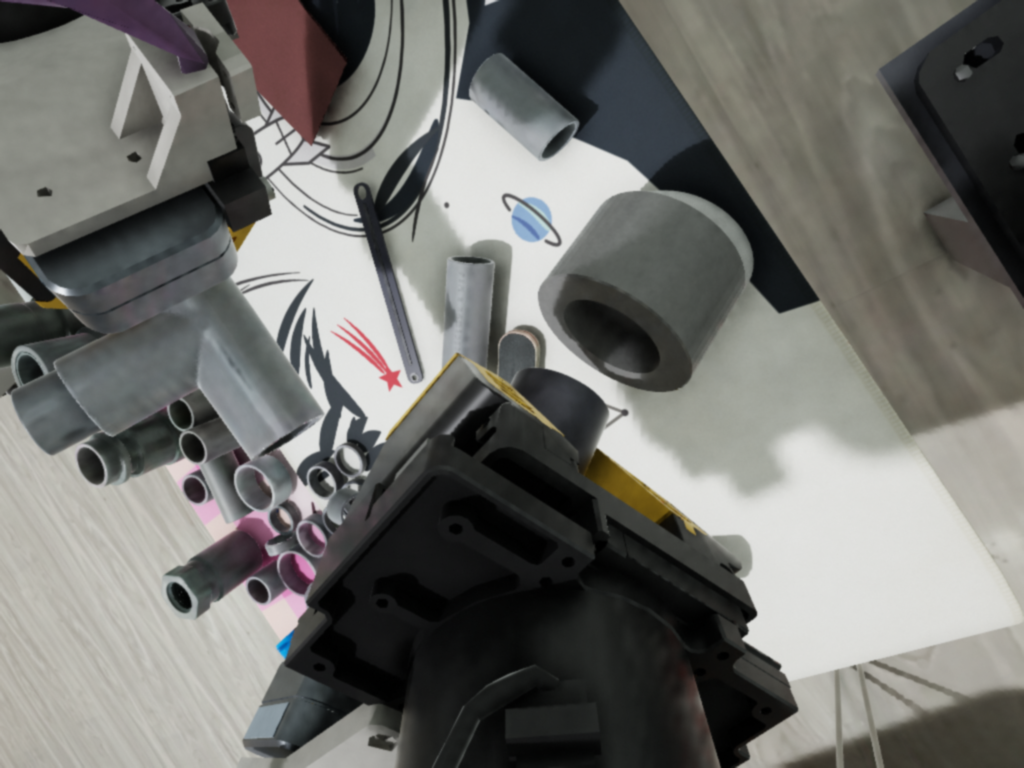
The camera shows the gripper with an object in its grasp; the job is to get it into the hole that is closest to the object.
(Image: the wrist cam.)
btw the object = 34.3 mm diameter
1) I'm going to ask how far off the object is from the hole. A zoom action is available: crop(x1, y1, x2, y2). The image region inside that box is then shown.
crop(440, 230, 700, 490)
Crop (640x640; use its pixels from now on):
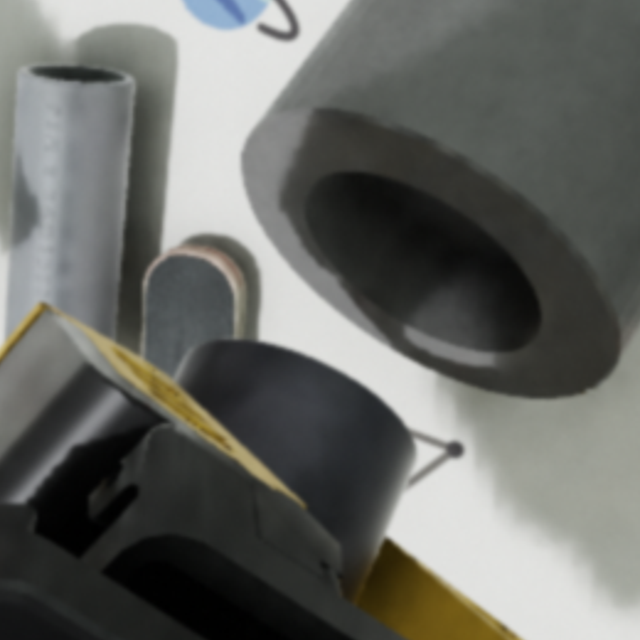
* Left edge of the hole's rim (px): (306, 191)
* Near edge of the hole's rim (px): (457, 210)
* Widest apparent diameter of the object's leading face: 253 px
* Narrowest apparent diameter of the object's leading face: 105 px
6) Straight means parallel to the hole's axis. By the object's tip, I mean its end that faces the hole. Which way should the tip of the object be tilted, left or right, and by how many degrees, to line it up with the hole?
Right, 8 degrees
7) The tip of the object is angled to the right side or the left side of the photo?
It is angled to the left side.
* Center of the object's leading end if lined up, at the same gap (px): (313, 421)
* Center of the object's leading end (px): (298, 411)
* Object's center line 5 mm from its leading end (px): (284, 442)
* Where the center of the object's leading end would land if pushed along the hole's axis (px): (405, 256)
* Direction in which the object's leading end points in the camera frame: [0.42, -0.81, 0.40]
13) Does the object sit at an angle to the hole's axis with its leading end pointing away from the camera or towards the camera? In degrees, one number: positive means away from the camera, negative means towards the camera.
+5
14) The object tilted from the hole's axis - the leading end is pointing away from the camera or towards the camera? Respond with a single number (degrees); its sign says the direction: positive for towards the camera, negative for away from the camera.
-5
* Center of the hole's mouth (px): (419, 265)
